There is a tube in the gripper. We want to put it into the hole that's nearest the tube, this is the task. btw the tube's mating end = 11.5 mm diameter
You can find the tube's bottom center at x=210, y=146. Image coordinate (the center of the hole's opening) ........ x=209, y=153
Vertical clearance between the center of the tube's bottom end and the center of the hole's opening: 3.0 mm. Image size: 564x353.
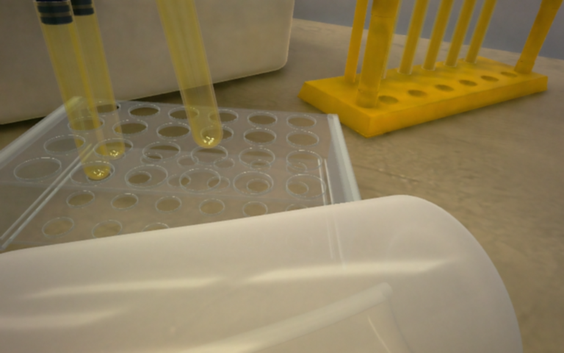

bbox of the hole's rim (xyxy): [191, 145, 226, 162]
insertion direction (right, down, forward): [-0.07, 0.84, 0.54]
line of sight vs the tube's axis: 65.3°
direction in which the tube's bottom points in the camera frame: [0.12, 0.85, 0.52]
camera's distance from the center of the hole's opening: 14.6 cm
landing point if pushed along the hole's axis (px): x=211, y=153
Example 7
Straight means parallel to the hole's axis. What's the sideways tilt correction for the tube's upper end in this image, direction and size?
Right, 10.3°
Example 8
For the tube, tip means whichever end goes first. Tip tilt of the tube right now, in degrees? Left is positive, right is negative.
-10.3°
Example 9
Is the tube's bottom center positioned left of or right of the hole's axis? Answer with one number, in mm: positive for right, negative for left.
0.7
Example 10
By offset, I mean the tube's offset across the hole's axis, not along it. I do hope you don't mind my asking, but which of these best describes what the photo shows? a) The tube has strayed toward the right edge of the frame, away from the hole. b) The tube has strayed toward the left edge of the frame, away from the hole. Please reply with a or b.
a
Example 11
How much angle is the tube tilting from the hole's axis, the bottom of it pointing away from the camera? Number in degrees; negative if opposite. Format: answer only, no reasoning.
-3.6
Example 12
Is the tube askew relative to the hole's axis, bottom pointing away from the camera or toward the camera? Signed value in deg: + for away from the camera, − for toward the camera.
-3.6
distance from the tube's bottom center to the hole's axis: 0.7 mm
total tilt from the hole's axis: 10.9°
